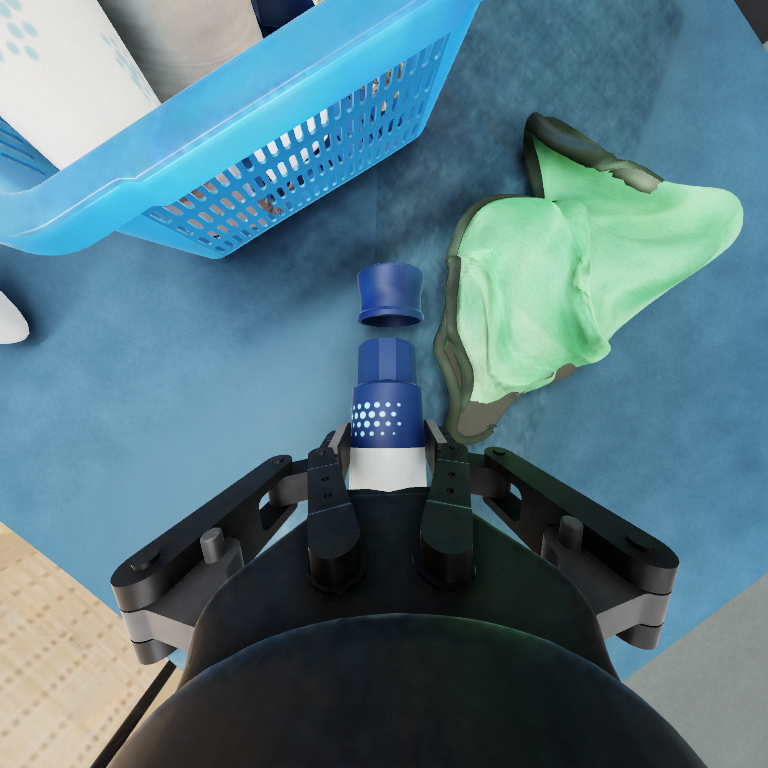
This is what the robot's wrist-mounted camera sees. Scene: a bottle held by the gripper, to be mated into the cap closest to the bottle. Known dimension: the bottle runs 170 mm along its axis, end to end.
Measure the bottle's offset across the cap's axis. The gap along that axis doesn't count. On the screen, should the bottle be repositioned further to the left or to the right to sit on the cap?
It should be repositioned further to the right.
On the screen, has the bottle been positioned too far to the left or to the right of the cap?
It has been positioned too far to the left.
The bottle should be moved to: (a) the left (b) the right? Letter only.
b
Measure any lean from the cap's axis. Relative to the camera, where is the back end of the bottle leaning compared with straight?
Toward the camera
